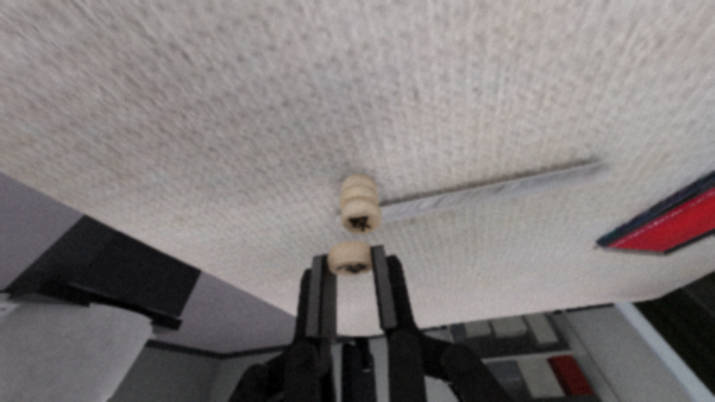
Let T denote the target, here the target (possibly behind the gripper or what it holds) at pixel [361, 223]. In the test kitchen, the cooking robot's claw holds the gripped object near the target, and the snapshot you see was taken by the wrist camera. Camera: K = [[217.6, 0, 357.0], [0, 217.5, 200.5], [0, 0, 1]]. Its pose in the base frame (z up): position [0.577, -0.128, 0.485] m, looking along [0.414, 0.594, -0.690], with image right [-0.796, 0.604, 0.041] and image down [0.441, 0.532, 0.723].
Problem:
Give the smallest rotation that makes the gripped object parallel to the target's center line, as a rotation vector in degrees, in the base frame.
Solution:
[7, -3, 0]

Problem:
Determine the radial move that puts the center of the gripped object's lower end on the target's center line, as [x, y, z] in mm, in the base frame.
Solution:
[-6.3, 2.9, 0.0]

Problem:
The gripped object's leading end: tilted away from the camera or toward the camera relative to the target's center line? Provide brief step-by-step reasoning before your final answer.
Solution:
If it were straight, the gripped object would be seen about 59° from end-on
It's seen about 66° from end-on
Its tail end leans 66 - 59 = 7° away from the camera, so its leading end points toward the camera
Answer: toward

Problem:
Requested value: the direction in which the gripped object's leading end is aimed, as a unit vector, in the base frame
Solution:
[-0.05, -0.12, -0.99]

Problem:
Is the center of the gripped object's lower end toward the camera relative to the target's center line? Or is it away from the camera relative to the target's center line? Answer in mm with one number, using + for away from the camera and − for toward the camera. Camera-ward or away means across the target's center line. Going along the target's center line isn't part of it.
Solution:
1.4

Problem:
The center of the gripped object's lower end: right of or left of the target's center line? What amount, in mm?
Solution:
left, 6.8 mm

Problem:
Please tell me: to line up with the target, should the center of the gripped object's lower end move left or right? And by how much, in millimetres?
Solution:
right, 6.8 mm

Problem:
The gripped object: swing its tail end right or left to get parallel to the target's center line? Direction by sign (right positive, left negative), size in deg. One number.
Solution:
-2

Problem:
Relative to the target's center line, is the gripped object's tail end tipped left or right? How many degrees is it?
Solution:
right, 2°
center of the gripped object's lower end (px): [350, 249]
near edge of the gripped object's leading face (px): [349, 239]
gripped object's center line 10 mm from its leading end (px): [351, 267]
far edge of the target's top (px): [361, 234]
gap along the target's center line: 16.3 mm
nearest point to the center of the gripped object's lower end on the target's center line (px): [363, 247]
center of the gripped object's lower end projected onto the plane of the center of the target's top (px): [350, 225]
